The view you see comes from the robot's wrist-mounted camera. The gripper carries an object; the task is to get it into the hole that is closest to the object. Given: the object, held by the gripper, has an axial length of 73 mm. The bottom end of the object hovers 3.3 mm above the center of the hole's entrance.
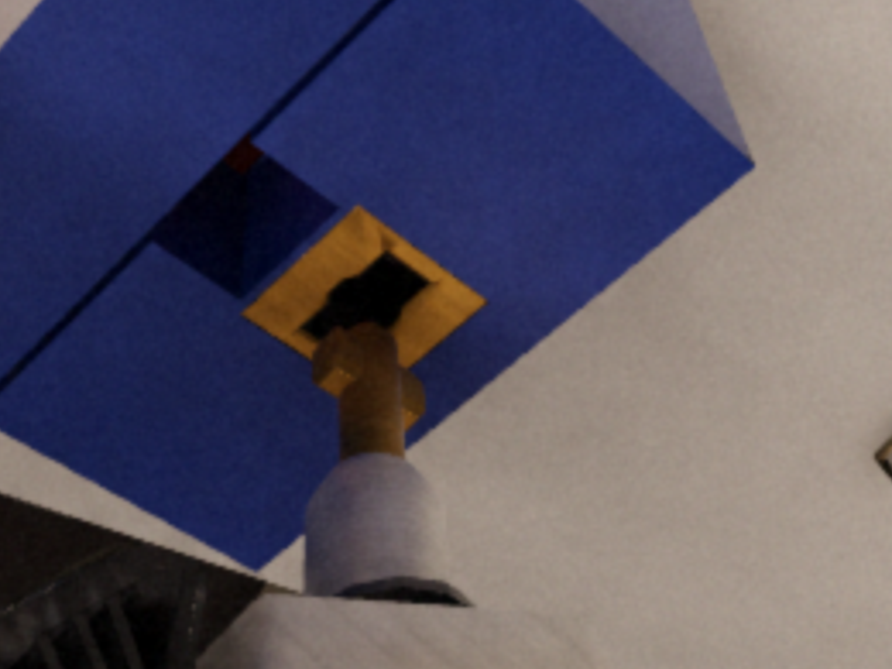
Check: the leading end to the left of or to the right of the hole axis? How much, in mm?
0.1 mm right
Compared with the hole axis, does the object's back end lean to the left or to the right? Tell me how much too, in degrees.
0°
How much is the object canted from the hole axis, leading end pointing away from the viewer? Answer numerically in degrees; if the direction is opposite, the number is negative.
5
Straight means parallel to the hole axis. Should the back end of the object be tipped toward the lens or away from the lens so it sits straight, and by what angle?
Away from the lens, 5°
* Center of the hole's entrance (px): (365, 308)
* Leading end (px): (366, 332)
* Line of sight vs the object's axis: 34°
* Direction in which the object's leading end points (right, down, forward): [-0.10, -0.59, 0.80]
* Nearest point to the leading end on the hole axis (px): (365, 328)
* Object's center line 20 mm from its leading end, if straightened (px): (372, 470)
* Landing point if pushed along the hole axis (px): (365, 312)
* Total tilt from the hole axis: 5°
